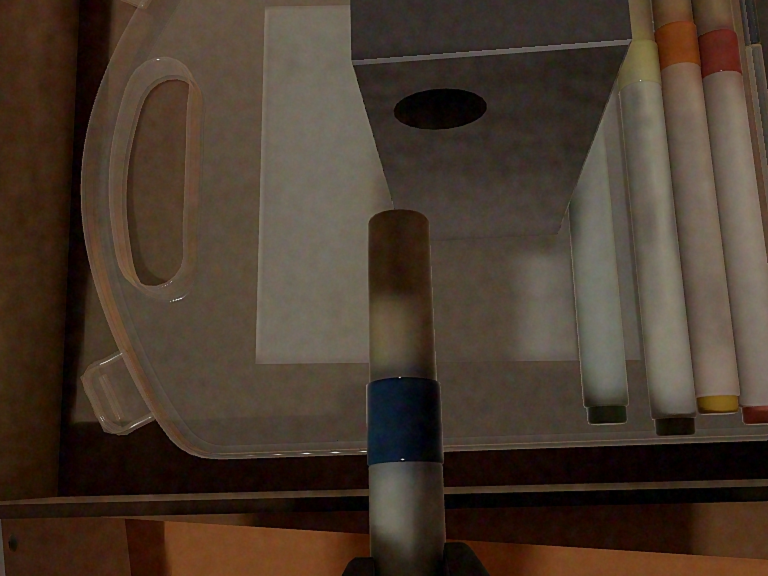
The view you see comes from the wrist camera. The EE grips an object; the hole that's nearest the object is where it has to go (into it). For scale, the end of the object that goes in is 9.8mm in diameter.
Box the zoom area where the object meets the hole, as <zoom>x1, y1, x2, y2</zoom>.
<zoom>220, 60, 640, 480</zoom>
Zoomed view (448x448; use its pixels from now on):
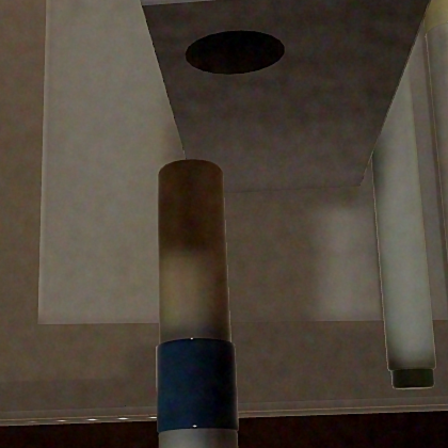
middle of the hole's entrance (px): (234, 53)
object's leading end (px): (190, 169)
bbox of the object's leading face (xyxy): [157, 156, 223, 182]
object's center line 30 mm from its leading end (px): (196, 372)
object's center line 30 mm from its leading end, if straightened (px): (196, 374)
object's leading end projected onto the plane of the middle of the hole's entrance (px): (186, 54)
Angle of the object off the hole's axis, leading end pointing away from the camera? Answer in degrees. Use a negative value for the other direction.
5
